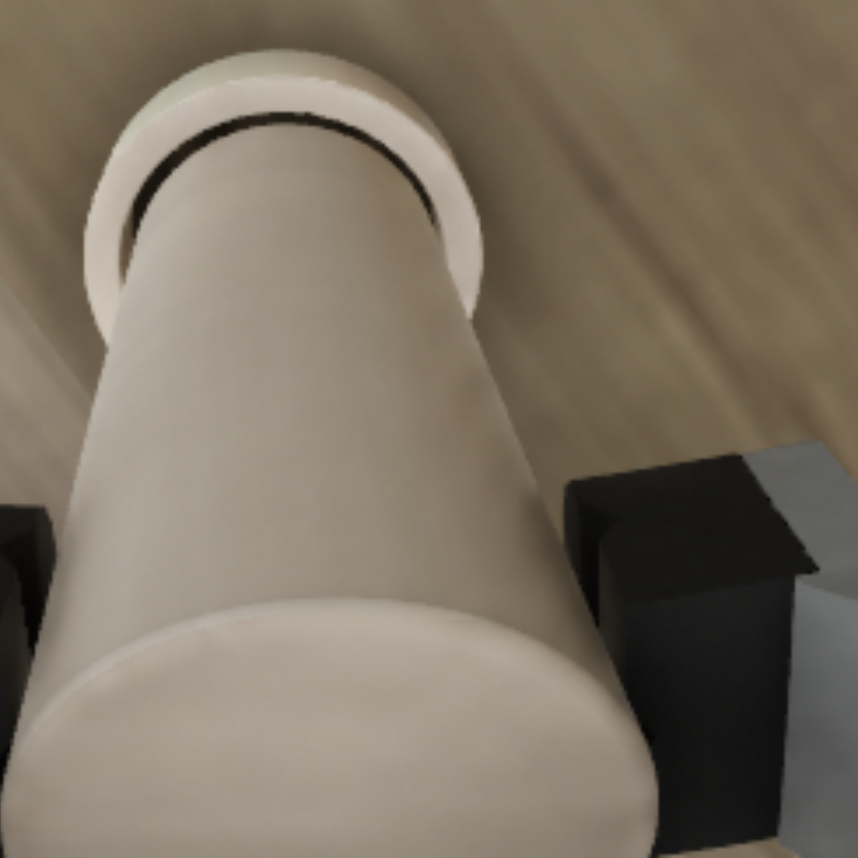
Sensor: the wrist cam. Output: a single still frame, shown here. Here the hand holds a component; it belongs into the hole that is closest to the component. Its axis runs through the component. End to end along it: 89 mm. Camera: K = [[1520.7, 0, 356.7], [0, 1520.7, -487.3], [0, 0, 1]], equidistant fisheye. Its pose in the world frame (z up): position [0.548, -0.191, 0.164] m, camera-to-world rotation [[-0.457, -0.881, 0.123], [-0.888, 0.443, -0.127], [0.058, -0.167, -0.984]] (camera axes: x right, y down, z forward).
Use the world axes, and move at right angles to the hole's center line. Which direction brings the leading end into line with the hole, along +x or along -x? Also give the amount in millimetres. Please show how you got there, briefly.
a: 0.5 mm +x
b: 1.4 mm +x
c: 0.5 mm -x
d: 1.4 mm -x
Move right ≈ -0.3 mm, along [-0.43, -0.90, 0.00]
Move farther from the camera ≈ 1.7 mm, along [-0.90, 0.43, 0.00]
x: -0.3 × -0.43 + 1.7 × -0.9 = -1.4 mm
=> d
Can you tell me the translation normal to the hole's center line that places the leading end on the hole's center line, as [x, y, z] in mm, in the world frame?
[-1.4, 1.0, 0.0]
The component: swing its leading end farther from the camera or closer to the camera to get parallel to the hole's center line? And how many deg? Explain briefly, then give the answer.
If it were straight, the component would be seen about 19° from end-on
It's seen about 19° from end-on
Its back end leans 19 - 19 = 0°
=> 0°
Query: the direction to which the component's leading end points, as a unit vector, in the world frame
[0.01, 0.00, -1.00]
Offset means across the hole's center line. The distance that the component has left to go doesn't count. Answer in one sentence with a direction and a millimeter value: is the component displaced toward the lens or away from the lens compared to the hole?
It is displaced 1.7 mm toward the lens.
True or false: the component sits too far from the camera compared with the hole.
False
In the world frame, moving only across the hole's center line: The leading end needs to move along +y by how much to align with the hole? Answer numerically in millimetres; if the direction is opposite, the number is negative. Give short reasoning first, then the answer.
Move right ≈ -0.3 mm, along [-0.43, -0.90, 0.00]
Move farther from the camera ≈ 1.7 mm, along [-0.90, 0.43, 0.00]
y: -0.3 × -0.9 + 1.7 × 0.43 = 1.0 mm
=> 1.0
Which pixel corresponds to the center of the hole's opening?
x=282, y=266
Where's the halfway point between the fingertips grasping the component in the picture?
x=313, y=586
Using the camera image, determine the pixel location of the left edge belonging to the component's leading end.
x=132, y=265
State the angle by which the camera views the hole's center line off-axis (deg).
19°
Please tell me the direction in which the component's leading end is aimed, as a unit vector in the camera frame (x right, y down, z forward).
[-0.06, 0.15, 0.99]
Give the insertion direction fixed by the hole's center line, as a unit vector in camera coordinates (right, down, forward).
[-0.06, 0.17, 0.98]
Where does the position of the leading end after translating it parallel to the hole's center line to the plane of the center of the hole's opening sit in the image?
x=284, y=251
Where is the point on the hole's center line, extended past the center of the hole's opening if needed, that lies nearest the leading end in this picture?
x=282, y=279
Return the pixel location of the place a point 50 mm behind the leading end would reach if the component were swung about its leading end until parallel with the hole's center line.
x=294, y=490
